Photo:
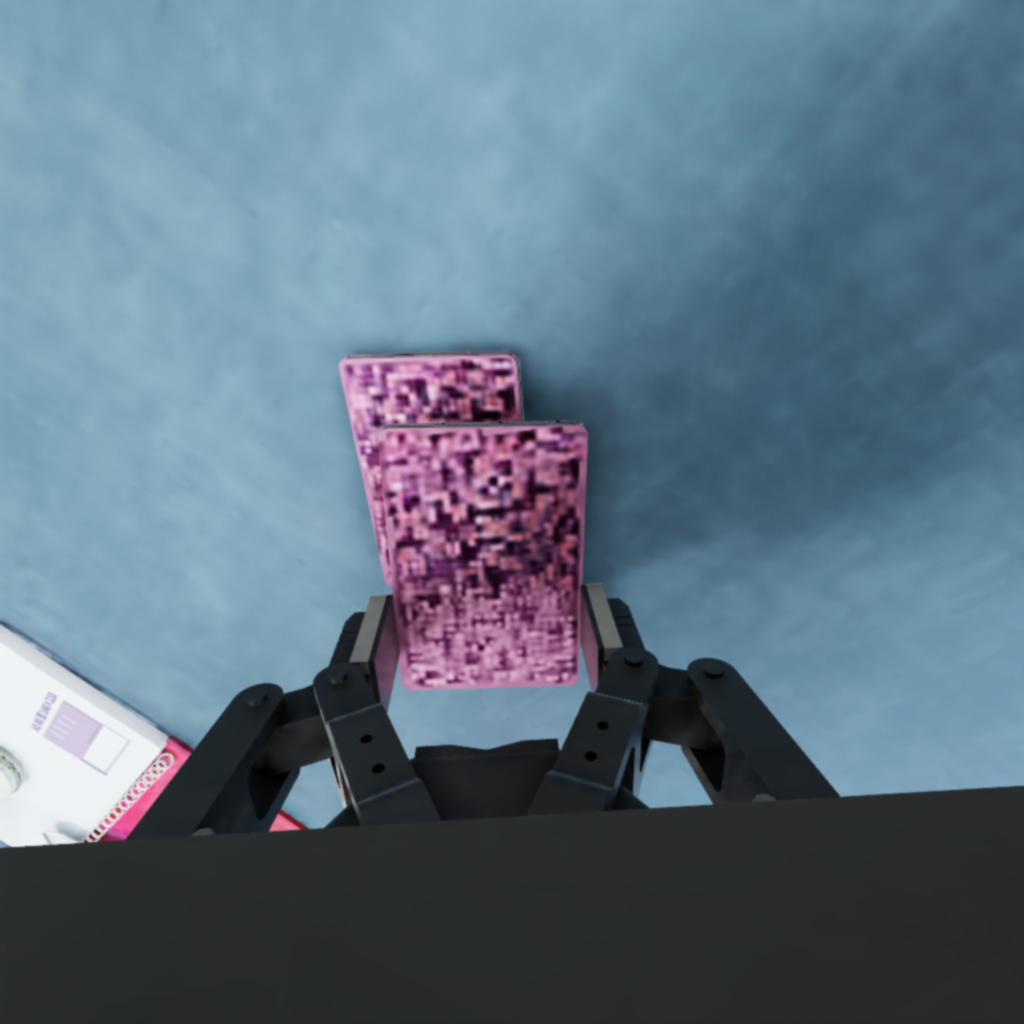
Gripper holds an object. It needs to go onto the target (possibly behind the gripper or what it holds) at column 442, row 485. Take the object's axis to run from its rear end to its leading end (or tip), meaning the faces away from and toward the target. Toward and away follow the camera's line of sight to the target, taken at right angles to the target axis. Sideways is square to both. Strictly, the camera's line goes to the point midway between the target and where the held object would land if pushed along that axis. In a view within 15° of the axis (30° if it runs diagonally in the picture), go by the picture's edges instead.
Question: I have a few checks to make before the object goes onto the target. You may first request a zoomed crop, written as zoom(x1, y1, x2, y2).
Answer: zoom(190, 140, 810, 760)
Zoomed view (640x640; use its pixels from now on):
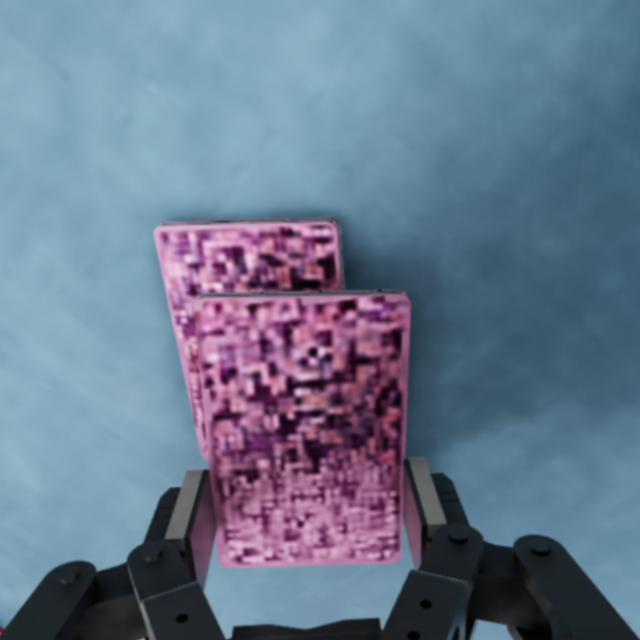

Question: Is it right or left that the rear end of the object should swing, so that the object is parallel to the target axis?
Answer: Left

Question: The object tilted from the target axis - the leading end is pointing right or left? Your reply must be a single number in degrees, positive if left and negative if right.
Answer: +9

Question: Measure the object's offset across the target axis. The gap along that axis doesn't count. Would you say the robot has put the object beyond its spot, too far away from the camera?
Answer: Yes

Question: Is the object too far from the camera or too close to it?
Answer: Too far from the camera, by 0.7 mm.

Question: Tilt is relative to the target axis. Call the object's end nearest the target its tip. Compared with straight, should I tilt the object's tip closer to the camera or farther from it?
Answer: Closer to the camera.

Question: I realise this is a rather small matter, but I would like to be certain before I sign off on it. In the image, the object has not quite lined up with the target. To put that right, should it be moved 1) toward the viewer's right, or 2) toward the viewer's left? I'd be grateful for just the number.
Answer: 2

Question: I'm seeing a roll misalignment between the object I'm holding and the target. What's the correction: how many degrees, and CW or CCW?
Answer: 3° CCW

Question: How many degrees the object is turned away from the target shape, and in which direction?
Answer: 3° clockwise

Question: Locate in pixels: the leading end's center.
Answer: (306, 434)

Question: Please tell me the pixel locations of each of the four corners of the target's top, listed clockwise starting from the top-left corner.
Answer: (150, 225), (337, 221), (355, 471), (201, 461)

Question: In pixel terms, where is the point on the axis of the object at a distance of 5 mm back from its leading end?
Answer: (306, 441)

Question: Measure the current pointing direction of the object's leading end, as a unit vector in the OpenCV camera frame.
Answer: [-0.03, -0.39, 0.92]

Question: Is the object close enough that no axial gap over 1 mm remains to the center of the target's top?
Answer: No

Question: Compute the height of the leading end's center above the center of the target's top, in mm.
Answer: 24.6

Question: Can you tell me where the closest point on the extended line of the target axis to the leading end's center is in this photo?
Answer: (235, 393)

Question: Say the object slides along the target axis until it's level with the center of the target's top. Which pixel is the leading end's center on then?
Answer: (324, 394)

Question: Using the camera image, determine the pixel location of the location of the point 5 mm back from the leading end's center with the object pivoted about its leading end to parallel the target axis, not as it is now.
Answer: (302, 443)
